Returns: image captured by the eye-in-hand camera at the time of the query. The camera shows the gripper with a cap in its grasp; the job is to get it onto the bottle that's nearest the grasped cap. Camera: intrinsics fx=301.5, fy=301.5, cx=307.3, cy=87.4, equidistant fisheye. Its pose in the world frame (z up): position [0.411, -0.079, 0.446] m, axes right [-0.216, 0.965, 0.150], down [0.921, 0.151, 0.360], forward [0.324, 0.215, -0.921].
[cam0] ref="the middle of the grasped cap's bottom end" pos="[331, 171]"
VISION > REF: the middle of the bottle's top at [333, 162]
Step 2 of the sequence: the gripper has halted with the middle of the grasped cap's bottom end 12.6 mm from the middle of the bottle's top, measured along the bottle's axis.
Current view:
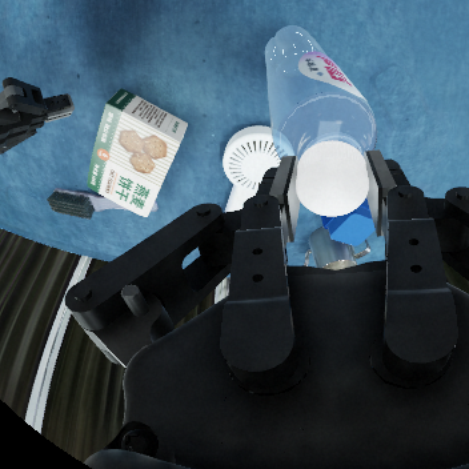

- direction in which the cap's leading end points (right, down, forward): [0.05, -0.27, 0.96]
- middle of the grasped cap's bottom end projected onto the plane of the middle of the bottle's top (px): [326, 156]
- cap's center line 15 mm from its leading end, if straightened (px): [339, 192]
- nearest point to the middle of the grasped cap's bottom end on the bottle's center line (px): [339, 177]
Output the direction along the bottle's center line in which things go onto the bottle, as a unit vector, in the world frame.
[0.00, 0.00, -1.00]
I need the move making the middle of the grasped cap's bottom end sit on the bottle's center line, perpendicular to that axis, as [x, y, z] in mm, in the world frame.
[3.1, 4.5, 0.0]
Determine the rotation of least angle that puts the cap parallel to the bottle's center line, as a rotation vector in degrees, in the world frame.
[-13, 3, 0]
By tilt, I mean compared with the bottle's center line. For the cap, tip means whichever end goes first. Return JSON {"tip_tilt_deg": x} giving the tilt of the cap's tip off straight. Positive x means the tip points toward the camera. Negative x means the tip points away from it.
{"tip_tilt_deg": -9}
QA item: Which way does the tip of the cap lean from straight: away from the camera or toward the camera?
The tip leans 9° away from the camera.
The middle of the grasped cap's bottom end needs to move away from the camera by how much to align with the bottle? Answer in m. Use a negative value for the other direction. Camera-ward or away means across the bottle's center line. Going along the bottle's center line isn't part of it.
0.0050
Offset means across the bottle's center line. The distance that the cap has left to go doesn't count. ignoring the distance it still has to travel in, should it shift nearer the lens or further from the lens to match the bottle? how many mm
further from the lens, 5.0 mm
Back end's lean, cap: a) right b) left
b
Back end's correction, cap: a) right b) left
a
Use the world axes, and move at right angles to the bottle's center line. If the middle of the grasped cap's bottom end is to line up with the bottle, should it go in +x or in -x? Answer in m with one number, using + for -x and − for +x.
-0.0031
